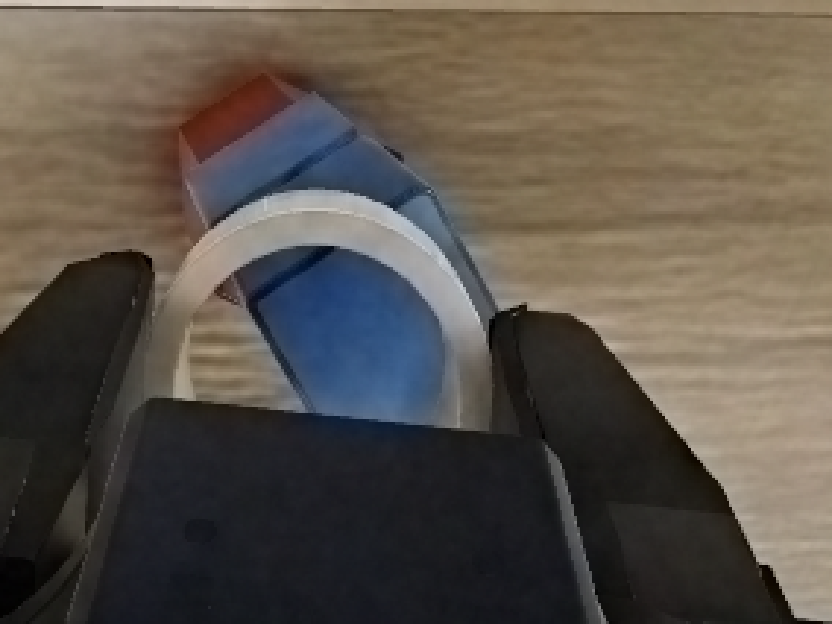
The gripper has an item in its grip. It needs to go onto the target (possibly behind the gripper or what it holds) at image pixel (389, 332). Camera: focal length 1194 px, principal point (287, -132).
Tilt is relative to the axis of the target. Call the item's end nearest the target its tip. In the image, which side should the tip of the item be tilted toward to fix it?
Left
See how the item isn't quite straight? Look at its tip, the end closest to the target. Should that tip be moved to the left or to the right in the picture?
Left
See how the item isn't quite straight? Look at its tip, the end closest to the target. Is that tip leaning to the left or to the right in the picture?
Right
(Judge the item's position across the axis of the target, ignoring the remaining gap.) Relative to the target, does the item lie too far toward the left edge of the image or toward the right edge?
It lies too far toward the left edge.
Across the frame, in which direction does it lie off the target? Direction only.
left
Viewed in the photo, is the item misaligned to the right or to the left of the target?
Left
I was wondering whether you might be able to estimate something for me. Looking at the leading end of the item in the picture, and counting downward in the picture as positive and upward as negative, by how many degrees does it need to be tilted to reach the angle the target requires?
-7°
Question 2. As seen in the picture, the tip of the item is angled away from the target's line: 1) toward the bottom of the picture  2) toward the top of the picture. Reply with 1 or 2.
1
